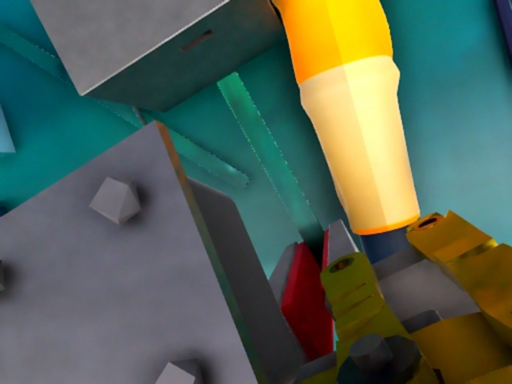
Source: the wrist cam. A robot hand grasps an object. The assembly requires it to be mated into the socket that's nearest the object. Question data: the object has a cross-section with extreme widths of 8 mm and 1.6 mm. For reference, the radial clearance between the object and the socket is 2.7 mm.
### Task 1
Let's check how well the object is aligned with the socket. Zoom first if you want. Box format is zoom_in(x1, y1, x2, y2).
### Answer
zoom_in(130, 0, 300, 170)
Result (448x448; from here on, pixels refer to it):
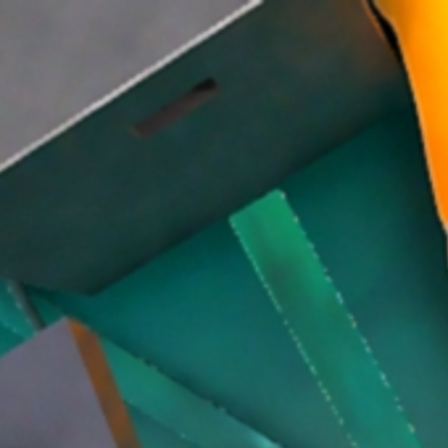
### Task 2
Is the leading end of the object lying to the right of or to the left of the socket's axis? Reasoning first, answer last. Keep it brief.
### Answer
Leading end at (254, 203), socket at (176, 109)
Gap along the axis ≈ 15.7 mm
Pushed straight in, it lands at (200, 102)
Its miss has a component of 25.1 px to the right
Scale that way ≈ 7.38 px/mm
Offset = 25.1 / 7.38 = 3.4 mm
Final answer: Right
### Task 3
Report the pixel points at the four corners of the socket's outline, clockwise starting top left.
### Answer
(125, 130), (209, 76), (224, 89), (143, 141)
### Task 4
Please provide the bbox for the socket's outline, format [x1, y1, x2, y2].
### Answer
[125, 76, 224, 141]
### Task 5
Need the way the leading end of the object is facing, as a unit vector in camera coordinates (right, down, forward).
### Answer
[-0.48, -0.88, 0.02]
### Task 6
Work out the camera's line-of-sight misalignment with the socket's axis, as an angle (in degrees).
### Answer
70 degrees
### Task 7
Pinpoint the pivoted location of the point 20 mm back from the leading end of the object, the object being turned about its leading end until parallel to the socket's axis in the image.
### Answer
(323, 332)
